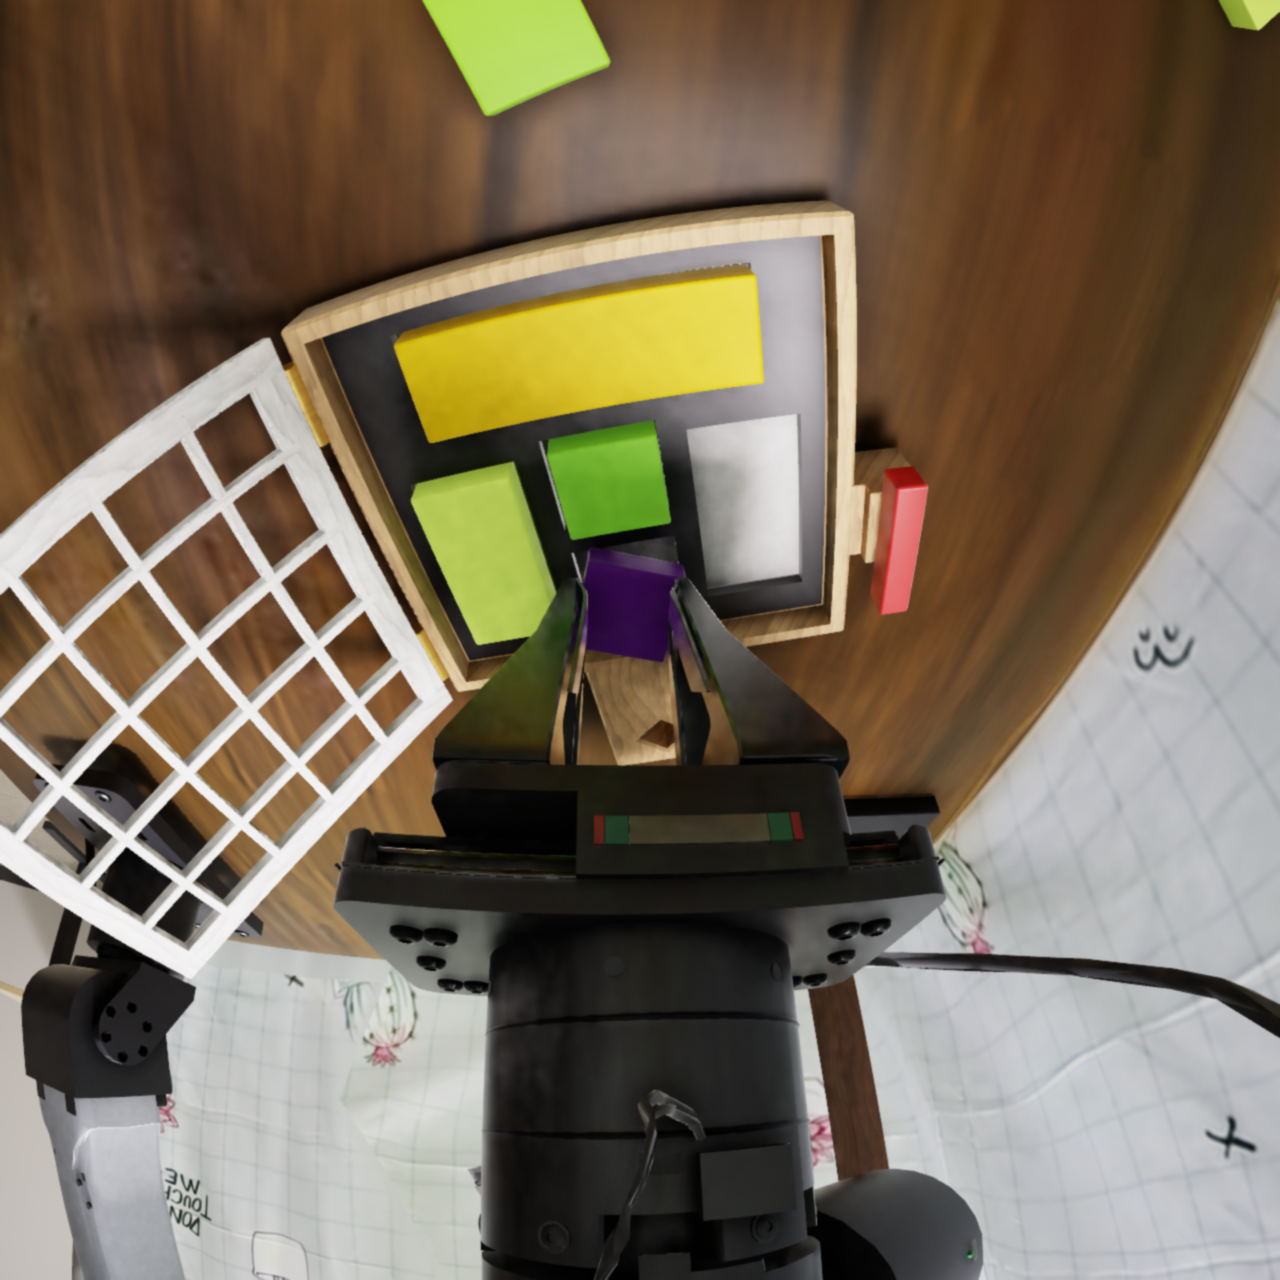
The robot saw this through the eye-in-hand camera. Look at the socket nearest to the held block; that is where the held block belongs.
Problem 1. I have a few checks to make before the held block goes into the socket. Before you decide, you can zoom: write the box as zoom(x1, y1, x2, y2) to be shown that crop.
zoom(510, 480, 750, 720)
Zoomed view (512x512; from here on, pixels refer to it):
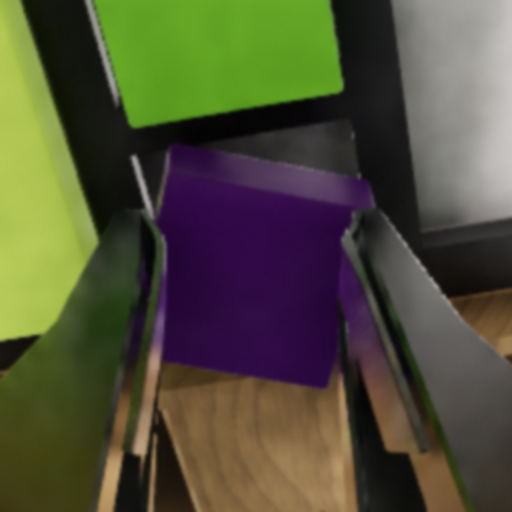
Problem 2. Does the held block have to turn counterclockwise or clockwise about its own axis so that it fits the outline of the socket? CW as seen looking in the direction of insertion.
Counterclockwise
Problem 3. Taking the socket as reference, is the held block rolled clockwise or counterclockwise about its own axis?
Clockwise
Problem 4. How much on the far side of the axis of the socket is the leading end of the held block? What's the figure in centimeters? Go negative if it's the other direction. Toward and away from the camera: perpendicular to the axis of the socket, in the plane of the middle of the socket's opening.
0.02
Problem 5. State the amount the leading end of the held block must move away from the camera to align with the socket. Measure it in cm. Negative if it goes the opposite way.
-0.02
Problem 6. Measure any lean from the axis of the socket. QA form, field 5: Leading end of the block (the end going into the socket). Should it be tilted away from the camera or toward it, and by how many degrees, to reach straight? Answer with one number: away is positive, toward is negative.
-15°
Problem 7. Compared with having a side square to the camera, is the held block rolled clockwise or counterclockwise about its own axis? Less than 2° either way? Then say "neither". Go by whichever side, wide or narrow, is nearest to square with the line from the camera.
Clockwise
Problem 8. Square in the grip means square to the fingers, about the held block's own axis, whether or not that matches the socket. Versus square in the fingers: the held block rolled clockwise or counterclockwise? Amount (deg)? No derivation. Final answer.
Clockwise, 10°
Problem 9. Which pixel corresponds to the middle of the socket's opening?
[258, 219]
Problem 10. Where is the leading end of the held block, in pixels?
[249, 249]
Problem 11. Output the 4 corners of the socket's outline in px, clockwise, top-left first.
[129, 155], [351, 117], [376, 278], [176, 310]
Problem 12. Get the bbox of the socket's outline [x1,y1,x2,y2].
[129, 117, 376, 310]
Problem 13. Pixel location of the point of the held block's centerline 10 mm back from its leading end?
[251, 283]
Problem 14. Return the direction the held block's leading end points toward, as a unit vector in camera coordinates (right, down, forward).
[-0.04, -0.51, 0.86]
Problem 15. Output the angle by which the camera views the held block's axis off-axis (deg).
27°
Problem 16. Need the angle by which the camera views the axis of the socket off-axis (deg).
41°
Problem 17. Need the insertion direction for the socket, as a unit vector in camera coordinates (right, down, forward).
[-0.07, -0.72, 0.69]
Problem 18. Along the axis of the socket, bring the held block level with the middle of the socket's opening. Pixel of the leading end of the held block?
[246, 221]
